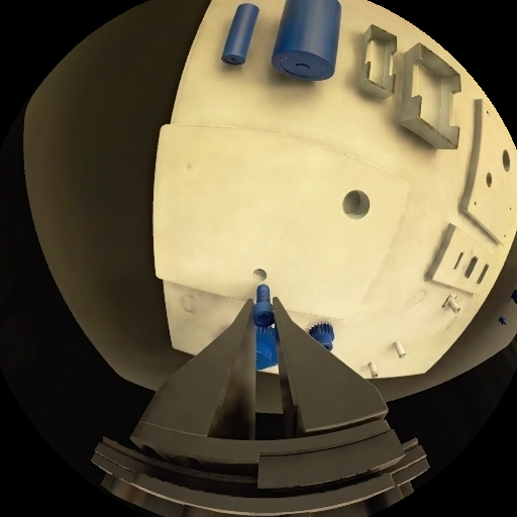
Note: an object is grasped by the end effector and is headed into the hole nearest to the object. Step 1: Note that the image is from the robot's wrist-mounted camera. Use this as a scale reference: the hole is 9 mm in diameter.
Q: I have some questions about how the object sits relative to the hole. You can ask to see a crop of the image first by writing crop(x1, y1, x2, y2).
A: crop(220, 230, 330, 340)
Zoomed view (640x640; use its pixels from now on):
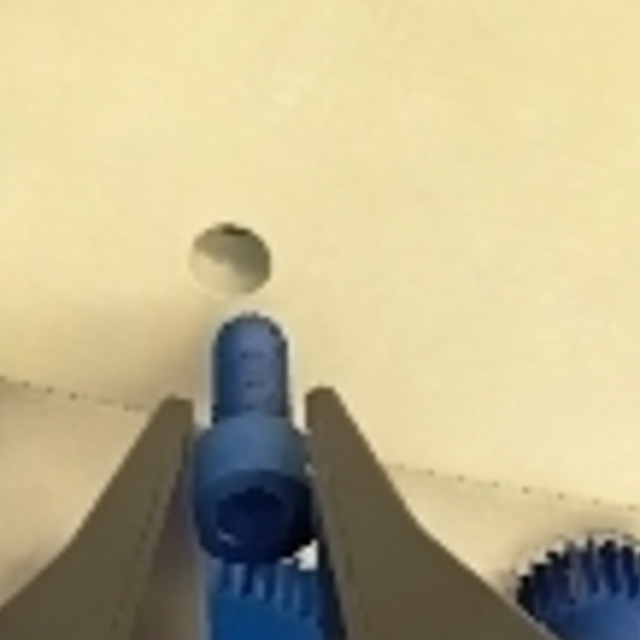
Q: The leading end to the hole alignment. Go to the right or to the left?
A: Left
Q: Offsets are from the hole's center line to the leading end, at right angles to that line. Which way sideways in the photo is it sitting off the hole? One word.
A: right
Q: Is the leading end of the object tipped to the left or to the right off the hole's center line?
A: Left
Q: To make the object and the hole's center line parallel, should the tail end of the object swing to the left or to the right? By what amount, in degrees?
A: 6 degrees left
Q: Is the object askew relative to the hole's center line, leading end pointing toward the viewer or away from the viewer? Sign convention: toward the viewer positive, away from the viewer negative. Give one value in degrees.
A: -2
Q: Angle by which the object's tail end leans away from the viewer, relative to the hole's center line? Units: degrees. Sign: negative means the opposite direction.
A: -2
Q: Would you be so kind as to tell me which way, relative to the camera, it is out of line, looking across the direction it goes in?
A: Away from the camera
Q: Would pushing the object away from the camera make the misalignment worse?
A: Yes
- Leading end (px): (250, 343)
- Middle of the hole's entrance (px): (229, 262)
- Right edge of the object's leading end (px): (287, 348)
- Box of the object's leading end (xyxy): [213, 312, 287, 373]
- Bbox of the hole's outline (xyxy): [188, 226, 270, 298]
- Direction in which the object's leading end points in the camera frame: [0.01, -0.43, 0.90]
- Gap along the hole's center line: 2.6 mm
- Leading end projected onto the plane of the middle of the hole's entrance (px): (252, 330)
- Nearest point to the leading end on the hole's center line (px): (226, 275)
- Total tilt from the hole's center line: 6 degrees
